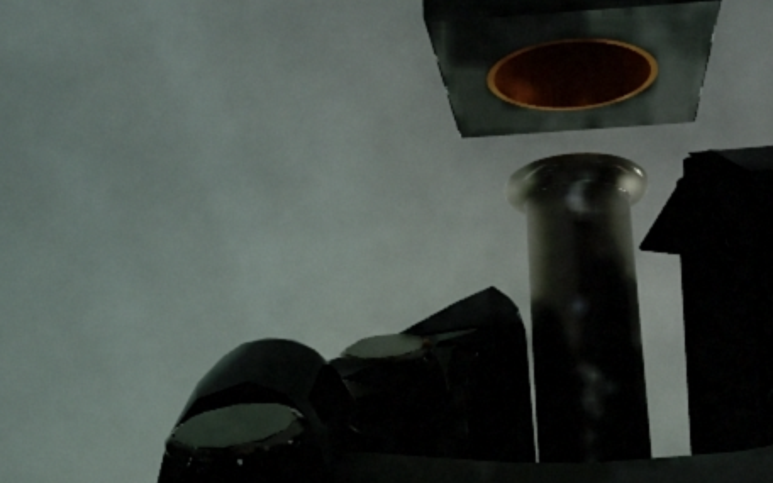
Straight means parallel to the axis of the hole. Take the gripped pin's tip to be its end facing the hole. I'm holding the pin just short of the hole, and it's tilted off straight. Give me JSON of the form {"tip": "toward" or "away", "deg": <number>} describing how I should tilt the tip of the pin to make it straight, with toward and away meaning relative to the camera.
{"tip": "toward", "deg": 4}
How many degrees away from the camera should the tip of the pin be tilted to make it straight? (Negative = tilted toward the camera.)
-4°
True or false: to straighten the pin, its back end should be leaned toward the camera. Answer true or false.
false
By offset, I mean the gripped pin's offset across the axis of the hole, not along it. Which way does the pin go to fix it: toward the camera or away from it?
Away from the camera, 1.7 mm.
